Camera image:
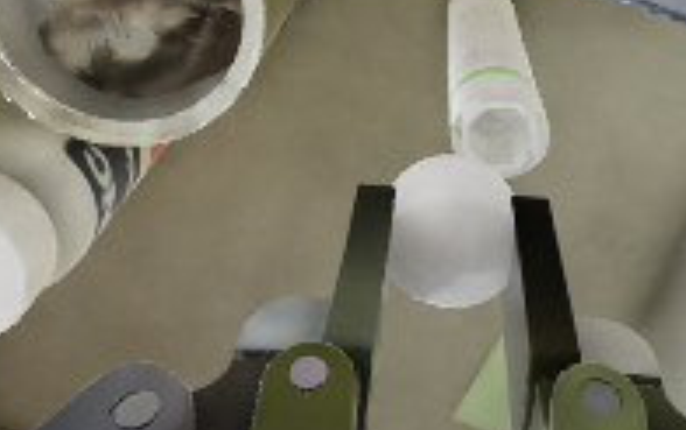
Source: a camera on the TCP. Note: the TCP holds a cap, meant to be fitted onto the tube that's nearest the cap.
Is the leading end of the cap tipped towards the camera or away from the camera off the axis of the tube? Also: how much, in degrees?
away, 0.6°

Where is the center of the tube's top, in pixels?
(500, 137)

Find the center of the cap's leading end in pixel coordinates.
(450, 208)

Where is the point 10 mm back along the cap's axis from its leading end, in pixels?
(451, 241)

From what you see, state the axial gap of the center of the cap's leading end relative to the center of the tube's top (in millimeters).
32.2 mm

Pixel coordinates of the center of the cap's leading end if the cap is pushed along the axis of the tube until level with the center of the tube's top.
(450, 127)

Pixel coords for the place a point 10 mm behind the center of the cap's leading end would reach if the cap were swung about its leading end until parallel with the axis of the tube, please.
(450, 242)

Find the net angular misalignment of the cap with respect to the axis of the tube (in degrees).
1.1°
